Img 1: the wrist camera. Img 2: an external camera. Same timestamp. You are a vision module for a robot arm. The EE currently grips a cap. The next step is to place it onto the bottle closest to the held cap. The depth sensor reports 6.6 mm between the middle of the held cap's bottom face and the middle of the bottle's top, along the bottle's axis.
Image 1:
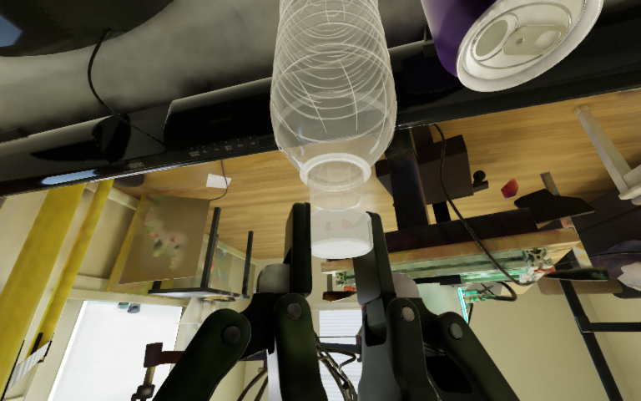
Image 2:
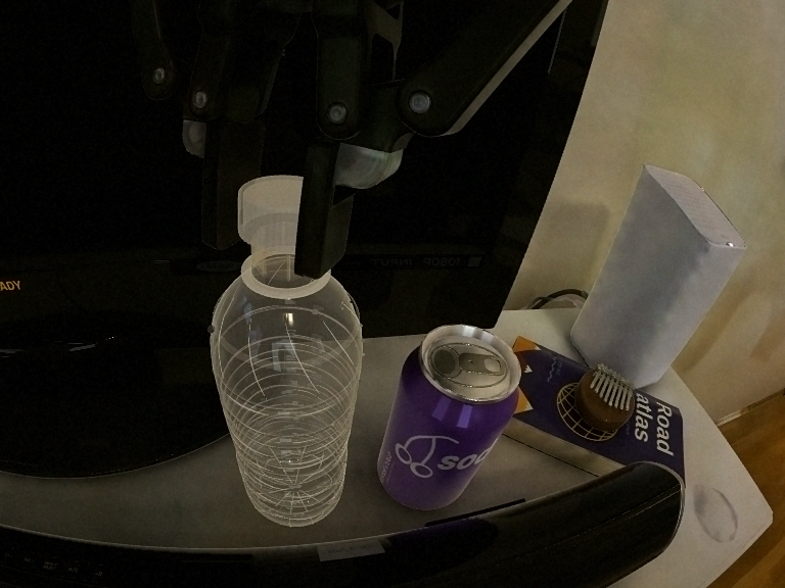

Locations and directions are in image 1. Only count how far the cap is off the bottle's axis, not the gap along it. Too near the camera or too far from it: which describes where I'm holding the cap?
Too far from it.
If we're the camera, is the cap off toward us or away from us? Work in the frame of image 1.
away from us
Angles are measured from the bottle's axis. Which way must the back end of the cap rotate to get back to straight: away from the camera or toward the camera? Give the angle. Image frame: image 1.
Away from the camera, 2.0°
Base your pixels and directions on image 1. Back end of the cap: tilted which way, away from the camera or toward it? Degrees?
Toward the camera, 2.0°
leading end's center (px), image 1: (337, 220)
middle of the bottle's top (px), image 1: (335, 201)
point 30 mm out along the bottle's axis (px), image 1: (338, 272)
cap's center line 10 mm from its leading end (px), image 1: (338, 242)
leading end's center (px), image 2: (284, 229)
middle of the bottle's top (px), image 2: (286, 237)
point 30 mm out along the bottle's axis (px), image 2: (289, 151)
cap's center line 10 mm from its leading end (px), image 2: (285, 199)
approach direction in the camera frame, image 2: [-0.16, 0.79, 0.59]
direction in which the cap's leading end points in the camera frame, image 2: [-0.16, 0.81, 0.56]
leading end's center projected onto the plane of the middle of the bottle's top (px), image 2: (283, 247)
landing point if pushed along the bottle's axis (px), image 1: (336, 207)
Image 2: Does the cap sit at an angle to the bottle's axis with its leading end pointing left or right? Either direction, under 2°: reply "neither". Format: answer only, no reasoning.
neither
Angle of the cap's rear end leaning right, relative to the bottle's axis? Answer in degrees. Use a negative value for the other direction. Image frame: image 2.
0.5
